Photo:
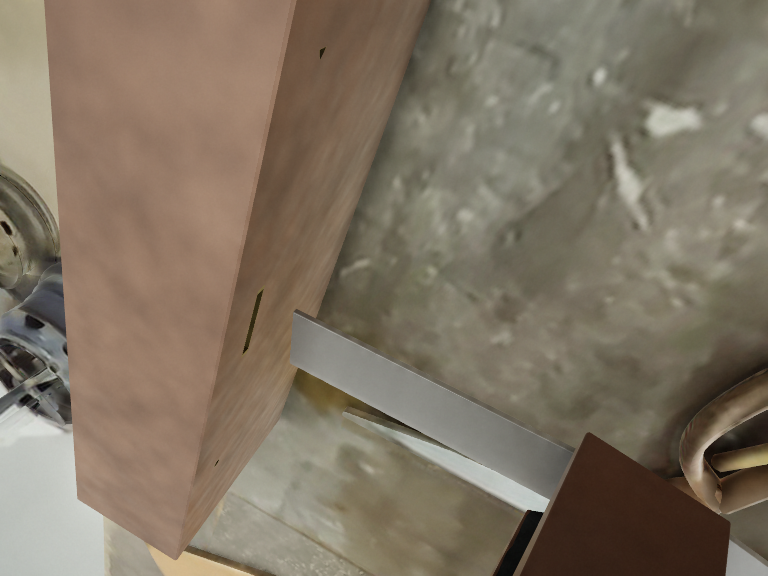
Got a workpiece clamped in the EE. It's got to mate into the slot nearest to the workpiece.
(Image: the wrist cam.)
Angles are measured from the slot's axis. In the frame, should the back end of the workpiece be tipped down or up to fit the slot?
down
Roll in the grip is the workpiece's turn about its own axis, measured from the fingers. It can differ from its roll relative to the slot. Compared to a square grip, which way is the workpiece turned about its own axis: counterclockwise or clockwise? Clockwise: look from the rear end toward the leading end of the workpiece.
counterclockwise
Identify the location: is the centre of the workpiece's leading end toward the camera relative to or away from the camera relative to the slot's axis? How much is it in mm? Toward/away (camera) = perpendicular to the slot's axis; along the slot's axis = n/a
away, 5.5 mm
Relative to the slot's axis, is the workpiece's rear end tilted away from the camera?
no
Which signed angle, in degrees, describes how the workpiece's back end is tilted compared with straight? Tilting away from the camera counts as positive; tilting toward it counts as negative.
-7°
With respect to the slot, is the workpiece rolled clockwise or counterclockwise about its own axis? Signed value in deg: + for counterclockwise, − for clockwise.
6
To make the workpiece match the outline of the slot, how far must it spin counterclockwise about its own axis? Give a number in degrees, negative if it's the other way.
-6
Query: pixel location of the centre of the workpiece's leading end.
[291, 336]
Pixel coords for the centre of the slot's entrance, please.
[252, 323]
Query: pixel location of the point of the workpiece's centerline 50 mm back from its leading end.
[488, 441]
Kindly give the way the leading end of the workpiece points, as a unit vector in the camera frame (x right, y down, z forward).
[-0.88, -0.43, 0.20]
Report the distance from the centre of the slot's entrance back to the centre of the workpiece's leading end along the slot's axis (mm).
8.1 mm
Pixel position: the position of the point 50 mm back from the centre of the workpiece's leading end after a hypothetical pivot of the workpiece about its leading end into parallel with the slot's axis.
[482, 445]
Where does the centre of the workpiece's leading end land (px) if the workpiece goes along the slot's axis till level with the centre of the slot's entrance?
[262, 319]
